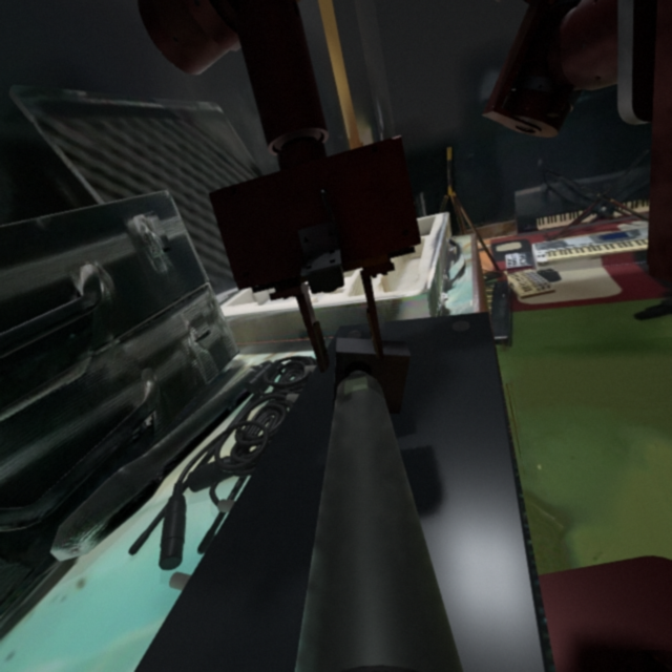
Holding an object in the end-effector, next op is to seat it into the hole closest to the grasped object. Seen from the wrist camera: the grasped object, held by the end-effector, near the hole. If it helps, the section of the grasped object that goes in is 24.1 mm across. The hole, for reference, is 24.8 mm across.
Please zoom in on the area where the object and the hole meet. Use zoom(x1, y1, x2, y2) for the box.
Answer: zoom(280, 360, 410, 490)
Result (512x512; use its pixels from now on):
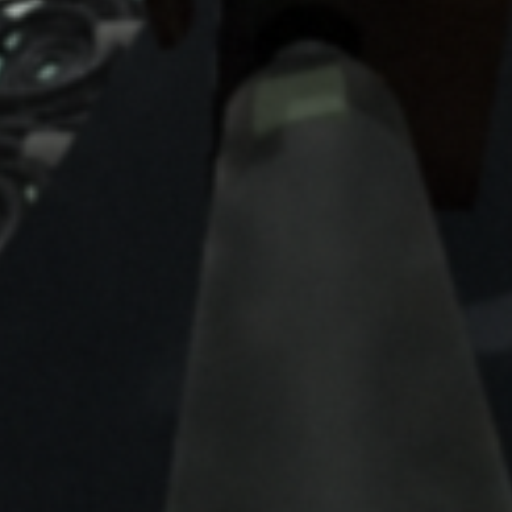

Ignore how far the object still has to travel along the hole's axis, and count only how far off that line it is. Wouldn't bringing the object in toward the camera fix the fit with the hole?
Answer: Yes

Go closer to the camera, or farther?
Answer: Closer.

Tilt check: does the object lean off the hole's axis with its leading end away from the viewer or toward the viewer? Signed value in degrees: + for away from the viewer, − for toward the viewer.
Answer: 15
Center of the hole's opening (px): (308, 48)
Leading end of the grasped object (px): (311, 88)
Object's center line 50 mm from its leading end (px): (316, 176)
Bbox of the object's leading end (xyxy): [261, 40, 360, 134]
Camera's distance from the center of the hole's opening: 31.6 cm
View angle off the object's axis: 19°
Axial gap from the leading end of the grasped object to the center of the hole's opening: 13 mm
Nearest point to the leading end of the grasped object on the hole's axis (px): (311, 81)
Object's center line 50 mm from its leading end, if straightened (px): (323, 237)
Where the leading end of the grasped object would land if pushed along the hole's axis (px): (308, 55)
